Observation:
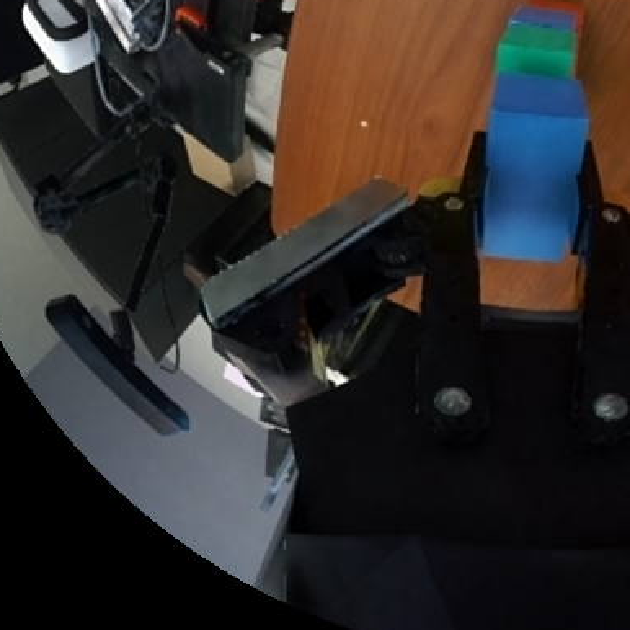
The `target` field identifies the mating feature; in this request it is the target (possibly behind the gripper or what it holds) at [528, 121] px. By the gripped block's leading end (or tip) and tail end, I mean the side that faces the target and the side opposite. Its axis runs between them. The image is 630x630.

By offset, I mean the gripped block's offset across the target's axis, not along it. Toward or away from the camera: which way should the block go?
Toward the camera
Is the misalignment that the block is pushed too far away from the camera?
Yes
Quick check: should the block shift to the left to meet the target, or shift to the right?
It should shift to the left.
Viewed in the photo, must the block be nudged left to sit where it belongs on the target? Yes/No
Yes
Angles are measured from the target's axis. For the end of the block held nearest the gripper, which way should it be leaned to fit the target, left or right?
left
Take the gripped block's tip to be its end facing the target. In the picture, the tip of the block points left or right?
left
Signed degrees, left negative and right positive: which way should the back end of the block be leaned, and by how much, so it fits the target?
-7°
